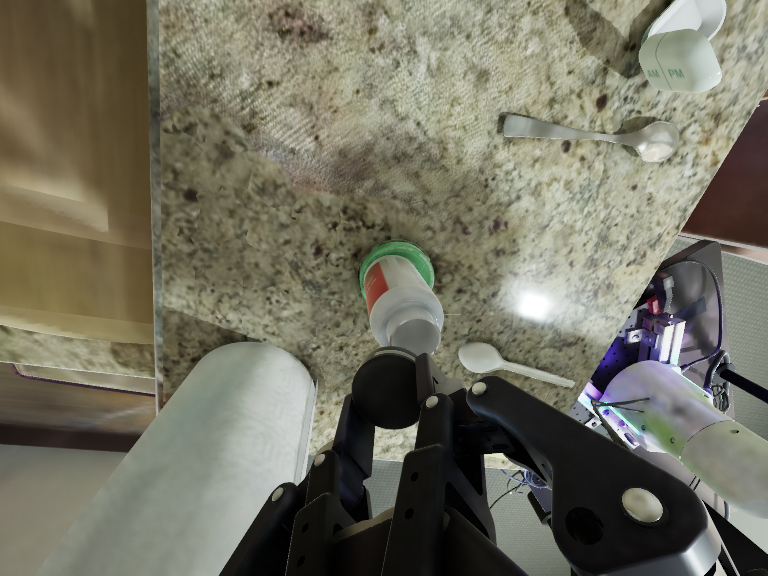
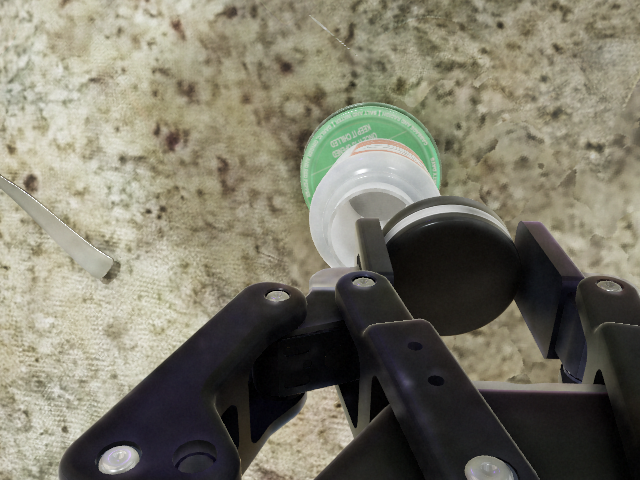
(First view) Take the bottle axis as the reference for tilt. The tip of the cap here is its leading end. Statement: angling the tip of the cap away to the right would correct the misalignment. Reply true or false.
false

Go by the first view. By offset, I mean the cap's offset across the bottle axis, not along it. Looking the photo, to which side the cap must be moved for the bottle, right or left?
Right

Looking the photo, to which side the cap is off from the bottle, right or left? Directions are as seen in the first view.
Left

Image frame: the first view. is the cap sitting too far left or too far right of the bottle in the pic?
too far left

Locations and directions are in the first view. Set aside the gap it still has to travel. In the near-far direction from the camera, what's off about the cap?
It's too far from the camera.

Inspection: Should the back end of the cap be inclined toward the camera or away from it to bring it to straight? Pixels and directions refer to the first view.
The back end should be inclined 15.7° away from the camera.
